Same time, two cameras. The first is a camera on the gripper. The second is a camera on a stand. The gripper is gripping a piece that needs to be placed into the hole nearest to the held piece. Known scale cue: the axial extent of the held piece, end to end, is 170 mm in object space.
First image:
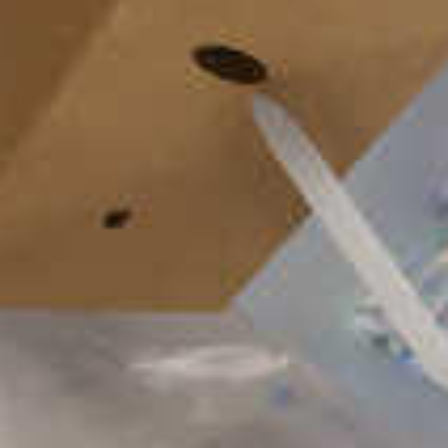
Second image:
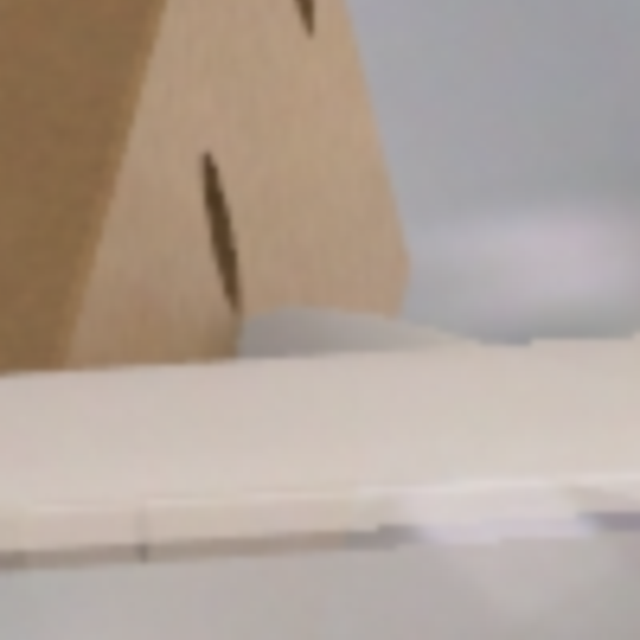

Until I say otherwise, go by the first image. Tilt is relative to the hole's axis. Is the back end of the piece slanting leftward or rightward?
It slants rightward.
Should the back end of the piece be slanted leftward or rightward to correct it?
It should be slanted leftward.
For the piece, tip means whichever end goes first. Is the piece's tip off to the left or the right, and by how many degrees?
The left, 3.7°
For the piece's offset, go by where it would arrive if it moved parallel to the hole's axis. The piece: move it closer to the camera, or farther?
Closer
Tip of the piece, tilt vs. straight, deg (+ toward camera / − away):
17.2°
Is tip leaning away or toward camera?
toward
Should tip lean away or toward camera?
away
